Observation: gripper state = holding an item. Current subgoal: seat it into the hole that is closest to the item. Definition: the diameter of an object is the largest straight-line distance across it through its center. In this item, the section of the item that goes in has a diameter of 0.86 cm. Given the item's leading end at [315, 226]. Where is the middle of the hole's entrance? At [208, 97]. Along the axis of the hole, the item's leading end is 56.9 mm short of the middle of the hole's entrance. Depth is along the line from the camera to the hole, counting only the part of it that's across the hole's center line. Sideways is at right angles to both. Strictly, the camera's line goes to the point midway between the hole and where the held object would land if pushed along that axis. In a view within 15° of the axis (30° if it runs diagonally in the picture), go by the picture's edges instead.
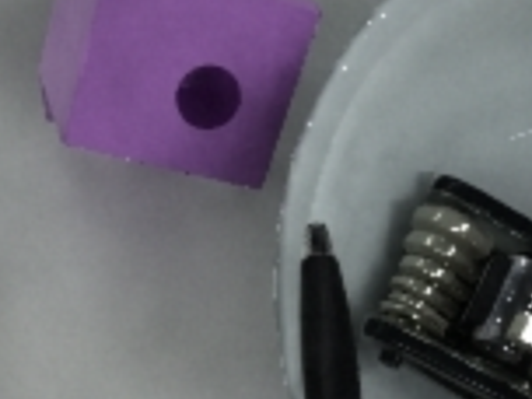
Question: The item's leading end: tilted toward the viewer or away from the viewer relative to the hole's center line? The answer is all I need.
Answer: Toward
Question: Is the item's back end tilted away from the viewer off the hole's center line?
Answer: Yes
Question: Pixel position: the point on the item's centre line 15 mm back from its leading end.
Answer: [323, 310]
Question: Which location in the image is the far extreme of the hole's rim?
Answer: [224, 124]
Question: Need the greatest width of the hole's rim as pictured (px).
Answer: 66 px
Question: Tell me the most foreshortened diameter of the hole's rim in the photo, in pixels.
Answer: 63 px
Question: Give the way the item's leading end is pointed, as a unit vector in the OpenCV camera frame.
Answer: [-0.10, -0.93, 0.34]
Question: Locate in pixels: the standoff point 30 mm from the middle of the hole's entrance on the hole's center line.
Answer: [244, 163]
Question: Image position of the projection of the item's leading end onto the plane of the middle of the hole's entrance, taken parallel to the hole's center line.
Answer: [235, 91]
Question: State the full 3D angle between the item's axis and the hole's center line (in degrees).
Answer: 32 deg
